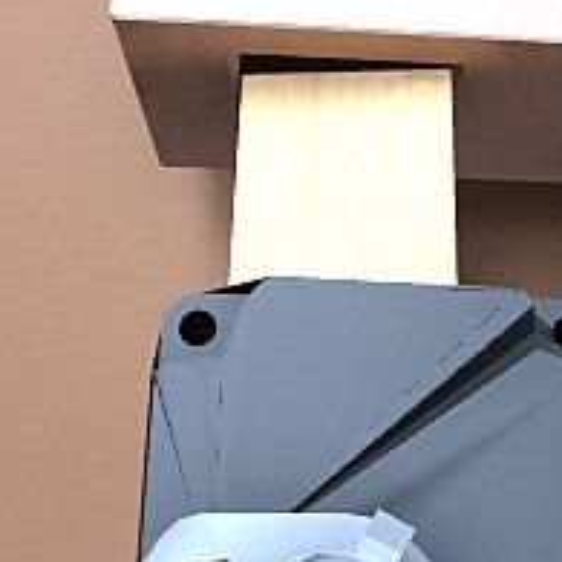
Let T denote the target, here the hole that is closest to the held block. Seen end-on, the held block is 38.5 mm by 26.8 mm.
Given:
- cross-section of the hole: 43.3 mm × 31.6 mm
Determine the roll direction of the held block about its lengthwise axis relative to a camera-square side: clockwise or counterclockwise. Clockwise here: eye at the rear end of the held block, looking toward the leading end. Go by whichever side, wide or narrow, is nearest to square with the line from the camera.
Counterclockwise
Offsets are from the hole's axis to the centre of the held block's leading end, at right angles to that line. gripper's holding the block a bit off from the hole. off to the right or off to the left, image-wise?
to the right
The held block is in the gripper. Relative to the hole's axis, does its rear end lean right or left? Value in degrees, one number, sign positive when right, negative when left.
1
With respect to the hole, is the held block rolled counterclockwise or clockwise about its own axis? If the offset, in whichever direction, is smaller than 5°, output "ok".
Counterclockwise
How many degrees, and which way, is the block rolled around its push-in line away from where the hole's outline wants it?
7° counterclockwise.
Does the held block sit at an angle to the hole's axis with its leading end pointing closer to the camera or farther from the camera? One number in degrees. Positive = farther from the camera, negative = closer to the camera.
9
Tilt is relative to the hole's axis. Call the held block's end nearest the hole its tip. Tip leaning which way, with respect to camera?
Away from the camera.
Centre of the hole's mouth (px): (344, 91)
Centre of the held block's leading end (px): (352, 107)
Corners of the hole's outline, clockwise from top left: (226, 52), (464, 64), (445, 124), (235, 115)
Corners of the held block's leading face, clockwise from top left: (241, 73), (451, 67), (453, 138), (263, 143)
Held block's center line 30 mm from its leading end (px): (350, 249)
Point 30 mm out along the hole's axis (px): (339, 239)
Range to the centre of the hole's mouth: 24.1 cm
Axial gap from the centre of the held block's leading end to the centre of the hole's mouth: 3.4 mm
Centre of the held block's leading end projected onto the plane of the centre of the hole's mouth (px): (353, 91)
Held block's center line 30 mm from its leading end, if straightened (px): (348, 257)
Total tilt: 9°
